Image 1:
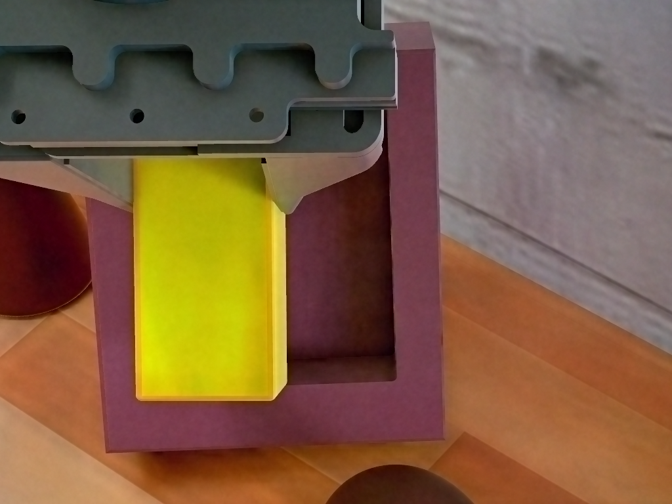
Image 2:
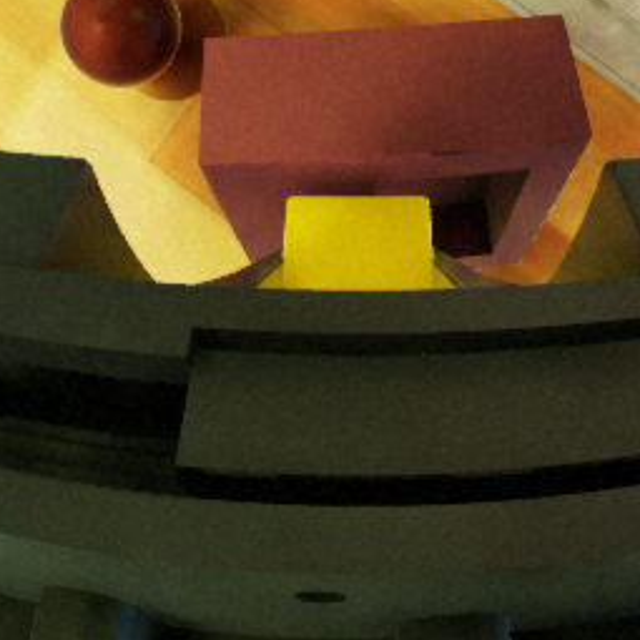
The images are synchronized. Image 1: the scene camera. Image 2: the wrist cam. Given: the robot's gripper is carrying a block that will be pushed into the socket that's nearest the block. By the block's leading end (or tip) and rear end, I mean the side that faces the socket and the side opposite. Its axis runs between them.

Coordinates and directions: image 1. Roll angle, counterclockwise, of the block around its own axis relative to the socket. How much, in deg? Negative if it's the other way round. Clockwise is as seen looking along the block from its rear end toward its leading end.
-1.3

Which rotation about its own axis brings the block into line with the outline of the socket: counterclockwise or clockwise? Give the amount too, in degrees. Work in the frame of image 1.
Counterclockwise, 1.3°
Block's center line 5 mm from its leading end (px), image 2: [359, 286]
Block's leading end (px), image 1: [220, 248]
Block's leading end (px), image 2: [359, 267]
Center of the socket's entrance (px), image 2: [443, 224]
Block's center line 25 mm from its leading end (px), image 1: [205, 254]
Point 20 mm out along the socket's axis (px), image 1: [318, 277]
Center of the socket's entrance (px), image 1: [318, 249]
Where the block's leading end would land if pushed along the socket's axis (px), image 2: [356, 225]

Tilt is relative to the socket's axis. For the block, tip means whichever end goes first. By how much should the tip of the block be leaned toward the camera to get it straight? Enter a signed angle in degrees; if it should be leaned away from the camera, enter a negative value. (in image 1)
14.3°

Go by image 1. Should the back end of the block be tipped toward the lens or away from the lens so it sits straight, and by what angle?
Away from the lens, 14.3°
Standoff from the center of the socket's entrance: 10.6 mm
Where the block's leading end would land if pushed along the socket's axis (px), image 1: [222, 234]
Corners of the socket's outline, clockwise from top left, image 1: [236, 112], [388, 106], [397, 381], [251, 386]
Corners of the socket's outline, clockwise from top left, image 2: [375, 182], [531, 168], [492, 254], [376, 265]

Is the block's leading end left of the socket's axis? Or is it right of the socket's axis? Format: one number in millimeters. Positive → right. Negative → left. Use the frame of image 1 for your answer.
-21.5

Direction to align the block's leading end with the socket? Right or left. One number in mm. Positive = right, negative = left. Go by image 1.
21.5

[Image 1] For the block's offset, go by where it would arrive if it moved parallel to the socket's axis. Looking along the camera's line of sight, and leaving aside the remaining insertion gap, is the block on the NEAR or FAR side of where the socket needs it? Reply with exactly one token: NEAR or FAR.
NEAR

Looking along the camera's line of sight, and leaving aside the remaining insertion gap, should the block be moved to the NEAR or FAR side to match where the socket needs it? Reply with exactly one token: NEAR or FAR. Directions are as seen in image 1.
FAR

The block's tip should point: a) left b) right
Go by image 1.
a
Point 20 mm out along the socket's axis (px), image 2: [452, 302]

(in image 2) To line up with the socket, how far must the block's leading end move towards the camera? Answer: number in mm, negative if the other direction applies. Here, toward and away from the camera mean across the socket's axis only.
-5.6

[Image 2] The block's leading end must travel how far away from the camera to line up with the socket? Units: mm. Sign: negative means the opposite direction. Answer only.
5.6
